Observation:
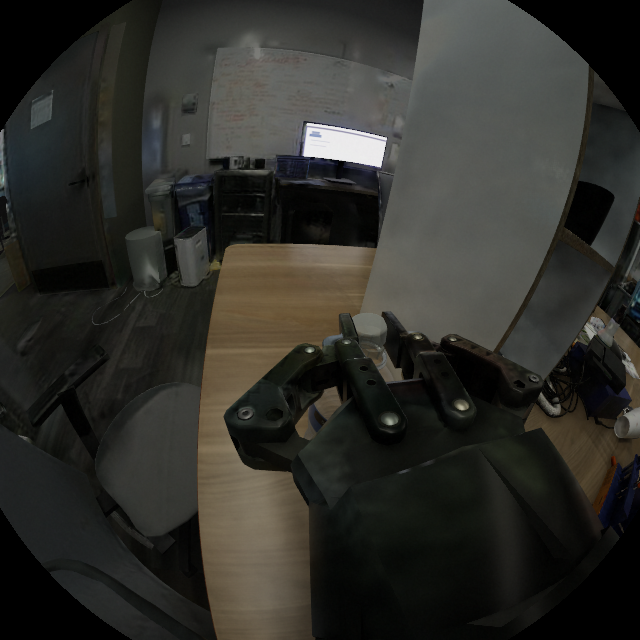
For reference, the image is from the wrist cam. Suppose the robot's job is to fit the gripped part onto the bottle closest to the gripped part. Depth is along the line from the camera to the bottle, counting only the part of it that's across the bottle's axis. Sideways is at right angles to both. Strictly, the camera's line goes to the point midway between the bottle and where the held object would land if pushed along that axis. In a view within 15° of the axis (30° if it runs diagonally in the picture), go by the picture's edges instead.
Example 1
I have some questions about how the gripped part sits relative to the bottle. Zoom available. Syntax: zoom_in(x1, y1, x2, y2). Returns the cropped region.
zoom_in(330, 280, 430, 380)
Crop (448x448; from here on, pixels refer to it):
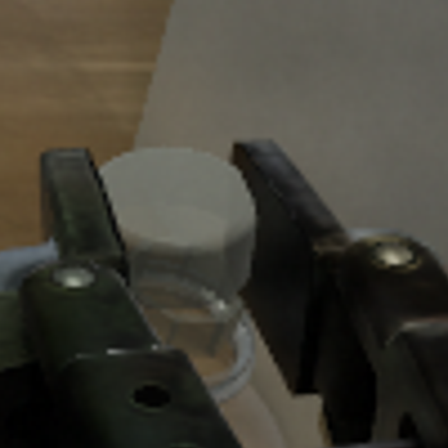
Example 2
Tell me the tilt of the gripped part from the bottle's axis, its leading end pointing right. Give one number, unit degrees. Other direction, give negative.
10.4
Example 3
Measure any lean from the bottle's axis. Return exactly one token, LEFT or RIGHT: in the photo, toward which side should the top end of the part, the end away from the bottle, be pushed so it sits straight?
RIGHT
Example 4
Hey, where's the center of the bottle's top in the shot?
(186, 277)
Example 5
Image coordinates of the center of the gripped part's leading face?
(167, 254)
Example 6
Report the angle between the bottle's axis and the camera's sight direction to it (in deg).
51.2°
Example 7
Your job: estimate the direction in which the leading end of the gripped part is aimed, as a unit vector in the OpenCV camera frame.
[0.04, 0.82, 0.57]
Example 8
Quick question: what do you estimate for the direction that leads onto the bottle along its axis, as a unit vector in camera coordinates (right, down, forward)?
[-0.14, 0.79, 0.60]
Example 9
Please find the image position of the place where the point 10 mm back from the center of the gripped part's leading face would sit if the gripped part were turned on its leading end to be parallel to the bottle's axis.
(184, 201)
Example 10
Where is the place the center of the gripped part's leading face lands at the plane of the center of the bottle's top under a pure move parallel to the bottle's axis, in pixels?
(160, 274)
